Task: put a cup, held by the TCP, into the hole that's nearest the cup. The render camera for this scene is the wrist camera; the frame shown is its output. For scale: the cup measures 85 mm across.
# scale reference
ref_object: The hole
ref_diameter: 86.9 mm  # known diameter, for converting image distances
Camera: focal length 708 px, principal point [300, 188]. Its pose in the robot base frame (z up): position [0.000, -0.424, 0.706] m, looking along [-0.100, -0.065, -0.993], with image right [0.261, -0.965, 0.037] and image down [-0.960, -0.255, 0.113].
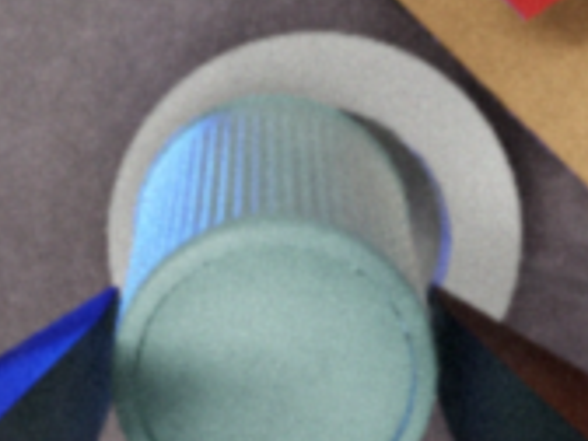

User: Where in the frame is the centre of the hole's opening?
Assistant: [317, 243]

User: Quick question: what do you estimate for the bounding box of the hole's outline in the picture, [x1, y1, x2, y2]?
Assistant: [181, 107, 451, 373]

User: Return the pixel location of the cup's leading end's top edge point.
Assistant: [272, 94]

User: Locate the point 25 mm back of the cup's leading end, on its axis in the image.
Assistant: [273, 252]

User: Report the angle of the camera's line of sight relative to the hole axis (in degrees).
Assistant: 11

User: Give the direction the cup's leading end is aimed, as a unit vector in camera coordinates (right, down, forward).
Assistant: [-0.04, -0.18, 0.98]

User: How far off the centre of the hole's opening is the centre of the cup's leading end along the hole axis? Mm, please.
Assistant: Can't tell exactly when looking along the axis: probably 0 to 18 mm. A side view would settle it.

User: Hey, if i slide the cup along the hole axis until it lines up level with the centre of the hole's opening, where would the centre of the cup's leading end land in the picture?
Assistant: [273, 228]

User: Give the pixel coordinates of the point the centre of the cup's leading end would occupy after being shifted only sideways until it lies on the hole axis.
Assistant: [318, 246]

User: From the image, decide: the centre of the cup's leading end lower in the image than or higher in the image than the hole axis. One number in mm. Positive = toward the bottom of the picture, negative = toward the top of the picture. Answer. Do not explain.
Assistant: -5

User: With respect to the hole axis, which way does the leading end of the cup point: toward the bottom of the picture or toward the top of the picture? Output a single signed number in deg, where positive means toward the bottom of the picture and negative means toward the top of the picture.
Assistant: -4

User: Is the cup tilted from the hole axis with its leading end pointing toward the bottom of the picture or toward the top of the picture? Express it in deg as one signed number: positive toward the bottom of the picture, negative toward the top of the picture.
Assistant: -4

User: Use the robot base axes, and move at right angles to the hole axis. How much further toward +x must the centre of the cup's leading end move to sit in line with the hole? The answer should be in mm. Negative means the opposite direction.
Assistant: -1

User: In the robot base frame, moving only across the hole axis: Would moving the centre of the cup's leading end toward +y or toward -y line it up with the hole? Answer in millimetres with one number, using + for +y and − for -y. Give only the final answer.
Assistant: -15

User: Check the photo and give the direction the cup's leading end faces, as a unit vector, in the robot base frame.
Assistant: [0.06, 0.02, -1.00]

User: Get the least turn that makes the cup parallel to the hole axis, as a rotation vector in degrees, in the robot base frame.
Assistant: [-1, 3, 0]

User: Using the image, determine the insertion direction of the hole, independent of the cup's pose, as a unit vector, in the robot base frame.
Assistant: [0.00, 0.00, -1.00]
